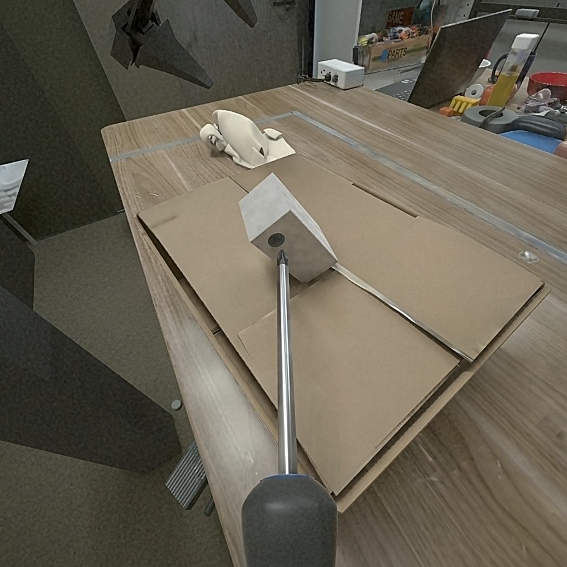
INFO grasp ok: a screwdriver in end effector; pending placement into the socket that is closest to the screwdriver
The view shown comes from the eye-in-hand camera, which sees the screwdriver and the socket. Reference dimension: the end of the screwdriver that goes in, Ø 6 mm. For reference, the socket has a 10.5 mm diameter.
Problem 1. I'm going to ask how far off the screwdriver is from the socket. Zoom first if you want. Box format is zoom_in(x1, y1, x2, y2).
zoom_in(220, 180, 320, 280)
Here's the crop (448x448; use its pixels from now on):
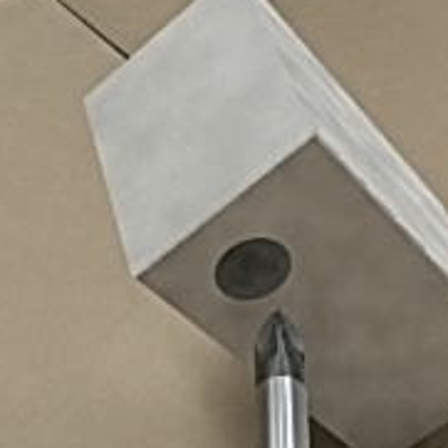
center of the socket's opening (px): [253, 269]
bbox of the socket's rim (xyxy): [214, 237, 291, 300]
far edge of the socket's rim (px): [263, 297]
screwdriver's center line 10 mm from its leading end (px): [279, 370]
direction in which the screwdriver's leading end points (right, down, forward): [-0.02, -0.75, 0.66]
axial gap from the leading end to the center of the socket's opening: 13.1 mm
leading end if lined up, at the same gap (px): [278, 336]
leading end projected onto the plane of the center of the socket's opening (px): [253, 246]
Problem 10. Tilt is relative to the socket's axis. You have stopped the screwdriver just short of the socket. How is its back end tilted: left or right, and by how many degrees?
Left, 13°
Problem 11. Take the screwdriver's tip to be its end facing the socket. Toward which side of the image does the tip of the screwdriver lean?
Right
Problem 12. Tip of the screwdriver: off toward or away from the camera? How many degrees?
Away, 4°
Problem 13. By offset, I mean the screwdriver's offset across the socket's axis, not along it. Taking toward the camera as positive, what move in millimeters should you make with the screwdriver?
-3.7 mm
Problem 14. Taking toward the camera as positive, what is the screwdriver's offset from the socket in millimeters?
3.7 mm
